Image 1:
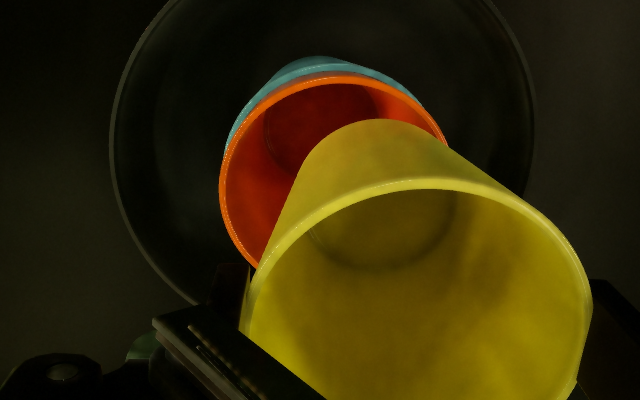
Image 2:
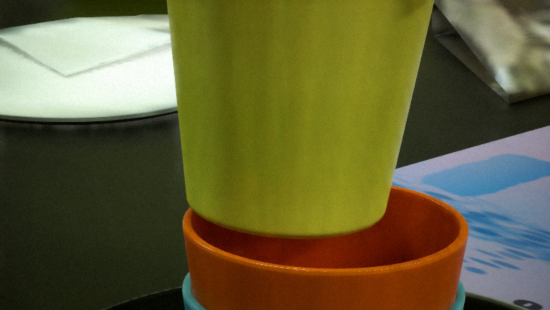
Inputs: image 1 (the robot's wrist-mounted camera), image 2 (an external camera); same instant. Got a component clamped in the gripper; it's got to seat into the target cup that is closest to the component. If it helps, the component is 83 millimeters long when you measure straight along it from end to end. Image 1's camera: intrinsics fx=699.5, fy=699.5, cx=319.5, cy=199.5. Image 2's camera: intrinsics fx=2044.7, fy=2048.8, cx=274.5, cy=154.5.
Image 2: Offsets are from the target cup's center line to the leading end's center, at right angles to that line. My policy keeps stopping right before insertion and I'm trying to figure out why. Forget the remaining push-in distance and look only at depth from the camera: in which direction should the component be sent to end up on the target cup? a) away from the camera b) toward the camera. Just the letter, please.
b

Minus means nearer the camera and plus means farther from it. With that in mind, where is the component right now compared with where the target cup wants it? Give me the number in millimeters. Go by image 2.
+6.2 mm

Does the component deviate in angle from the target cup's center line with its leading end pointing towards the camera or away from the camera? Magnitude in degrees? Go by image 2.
0°

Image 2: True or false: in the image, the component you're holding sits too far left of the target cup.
True

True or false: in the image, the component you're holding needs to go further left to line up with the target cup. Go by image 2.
False
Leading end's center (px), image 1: [376, 197]
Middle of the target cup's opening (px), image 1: [338, 193]
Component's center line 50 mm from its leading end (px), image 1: [396, 271]
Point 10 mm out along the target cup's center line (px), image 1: [340, 205]
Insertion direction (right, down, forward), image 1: [-0.07, -0.37, 0.93]
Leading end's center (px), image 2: [285, 207]
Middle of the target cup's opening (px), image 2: [325, 221]
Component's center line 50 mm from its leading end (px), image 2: [297, 31]
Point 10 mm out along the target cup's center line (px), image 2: [326, 186]
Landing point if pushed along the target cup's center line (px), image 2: [285, 212]
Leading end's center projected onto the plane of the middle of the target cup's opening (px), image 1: [376, 196]

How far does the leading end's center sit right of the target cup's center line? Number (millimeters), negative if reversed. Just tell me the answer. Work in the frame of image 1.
11.6

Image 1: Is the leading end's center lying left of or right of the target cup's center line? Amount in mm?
Right, 11.6 mm
